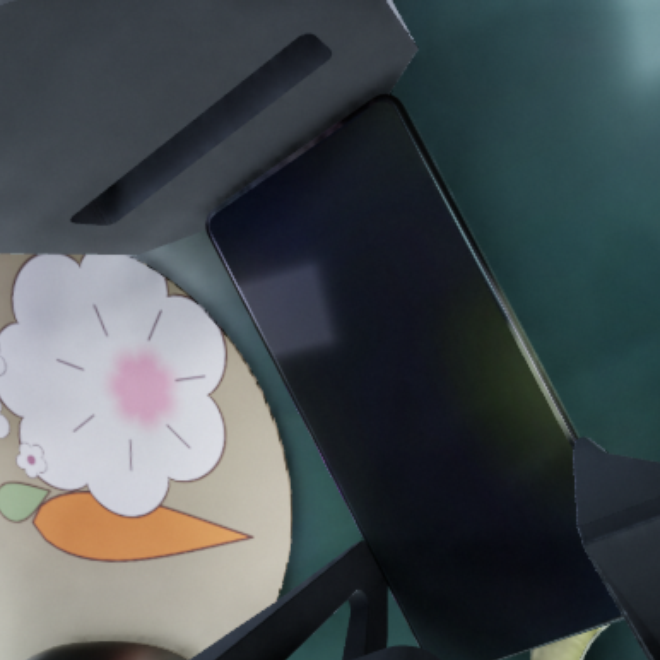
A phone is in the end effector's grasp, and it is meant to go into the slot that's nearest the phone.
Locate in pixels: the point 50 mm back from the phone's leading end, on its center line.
(373, 309)

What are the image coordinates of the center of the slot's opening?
(196, 140)

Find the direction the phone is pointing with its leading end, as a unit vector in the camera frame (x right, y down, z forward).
[-0.46, -0.89, 0.02]

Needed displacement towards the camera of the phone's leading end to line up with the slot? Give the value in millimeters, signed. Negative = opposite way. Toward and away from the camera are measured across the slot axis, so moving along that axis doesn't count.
29

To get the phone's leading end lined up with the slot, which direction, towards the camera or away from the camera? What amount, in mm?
towards, 29 mm

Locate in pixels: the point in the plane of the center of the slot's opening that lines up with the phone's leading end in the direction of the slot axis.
(291, 150)

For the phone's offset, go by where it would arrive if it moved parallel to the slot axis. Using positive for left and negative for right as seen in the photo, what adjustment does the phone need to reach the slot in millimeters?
+20 mm

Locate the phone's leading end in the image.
(295, 158)

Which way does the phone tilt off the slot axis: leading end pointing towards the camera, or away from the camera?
away

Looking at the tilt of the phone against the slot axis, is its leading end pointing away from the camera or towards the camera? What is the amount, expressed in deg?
away, 2 deg

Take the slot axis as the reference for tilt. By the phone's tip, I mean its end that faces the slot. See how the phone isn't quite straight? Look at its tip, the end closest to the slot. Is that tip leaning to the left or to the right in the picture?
Right
